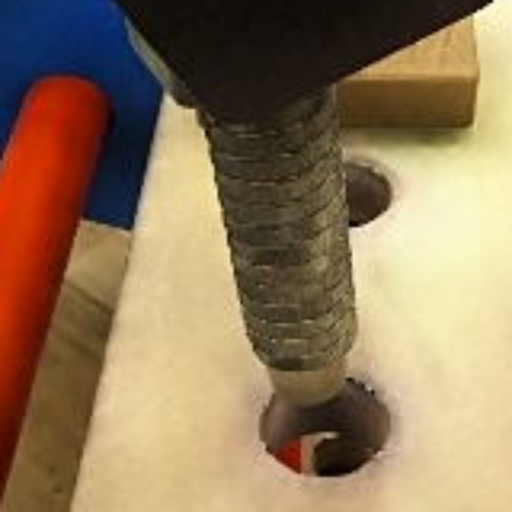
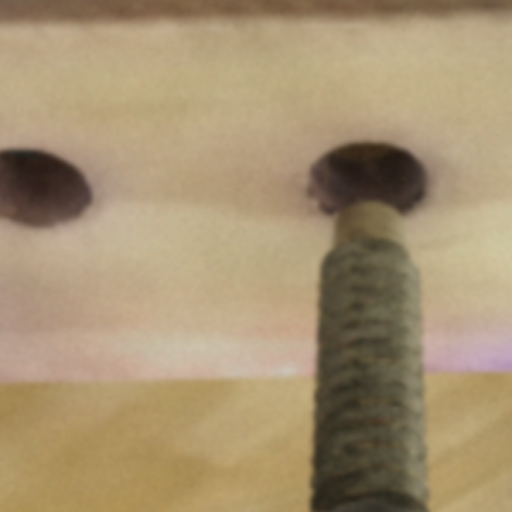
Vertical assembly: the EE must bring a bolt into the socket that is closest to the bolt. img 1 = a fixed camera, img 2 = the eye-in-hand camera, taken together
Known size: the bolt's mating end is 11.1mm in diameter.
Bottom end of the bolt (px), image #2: (369, 223)
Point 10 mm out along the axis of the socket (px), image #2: (368, 249)
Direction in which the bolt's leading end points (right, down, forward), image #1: [0.12, 0.65, 0.75]
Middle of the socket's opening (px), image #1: (324, 423)
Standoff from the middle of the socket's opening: 7 mm
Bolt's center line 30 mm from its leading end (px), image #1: (276, 155)
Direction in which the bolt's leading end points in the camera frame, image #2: [0.01, -0.68, 0.74]
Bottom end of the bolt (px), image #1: (309, 377)
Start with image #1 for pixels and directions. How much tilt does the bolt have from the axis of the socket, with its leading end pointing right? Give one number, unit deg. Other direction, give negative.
+4
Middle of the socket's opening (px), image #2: (366, 183)
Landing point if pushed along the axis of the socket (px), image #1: (311, 421)
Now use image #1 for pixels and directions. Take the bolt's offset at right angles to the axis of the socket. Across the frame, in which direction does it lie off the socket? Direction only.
left
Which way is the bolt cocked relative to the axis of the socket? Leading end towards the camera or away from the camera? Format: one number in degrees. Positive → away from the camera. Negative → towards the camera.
+1
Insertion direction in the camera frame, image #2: [-0.02, -0.73, 0.69]
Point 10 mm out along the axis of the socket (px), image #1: (323, 363)
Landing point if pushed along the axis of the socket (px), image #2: (368, 175)
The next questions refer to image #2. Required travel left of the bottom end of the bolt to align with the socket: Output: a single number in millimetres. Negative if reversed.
0
